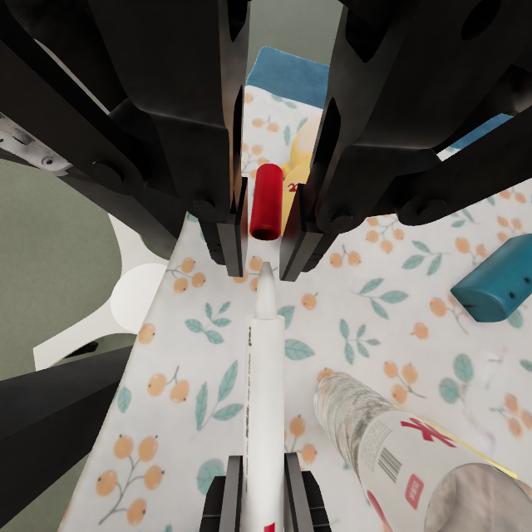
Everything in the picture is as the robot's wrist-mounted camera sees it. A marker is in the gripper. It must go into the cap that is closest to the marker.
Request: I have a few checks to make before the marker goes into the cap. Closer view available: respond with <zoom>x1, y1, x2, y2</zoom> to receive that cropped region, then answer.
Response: <zoom>210, 220, 340, 350</zoom>
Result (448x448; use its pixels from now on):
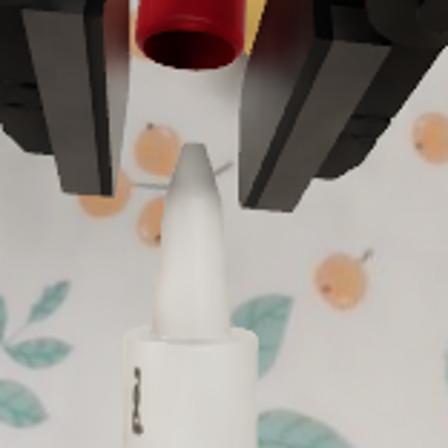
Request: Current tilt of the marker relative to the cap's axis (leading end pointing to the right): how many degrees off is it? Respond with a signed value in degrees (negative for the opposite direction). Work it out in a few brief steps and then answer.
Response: Leading end at [194, 143]
30 mm back along its center line: [190, 363]
If it were straight, that would be at [177, 367]
The difference has a component of 13.2 px to the right
At about 7.58 px/mm, that's 13.2 / 7.58 = 1.7 mm
Its back end leans asin(1.7 / 30) = 3° that way, so its leading end points to the left
Answer: -3
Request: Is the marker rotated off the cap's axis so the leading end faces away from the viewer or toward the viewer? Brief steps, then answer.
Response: If it were straight, the marker would be seen about 74° from end-on
It's seen about 82° from end-on
Its back end leans 82 - 74 = 8° away from the viewer, so its leading end points toward the viewer
Answer: Toward
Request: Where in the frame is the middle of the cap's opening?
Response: [189, 51]
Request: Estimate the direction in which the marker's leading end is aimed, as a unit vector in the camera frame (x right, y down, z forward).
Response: [0.02, -0.99, 0.12]
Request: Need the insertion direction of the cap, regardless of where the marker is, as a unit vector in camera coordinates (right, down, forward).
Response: [0.07, -0.96, 0.25]
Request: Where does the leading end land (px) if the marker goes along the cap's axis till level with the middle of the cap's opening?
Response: [200, 52]
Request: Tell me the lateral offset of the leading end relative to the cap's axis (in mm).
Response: 1.7
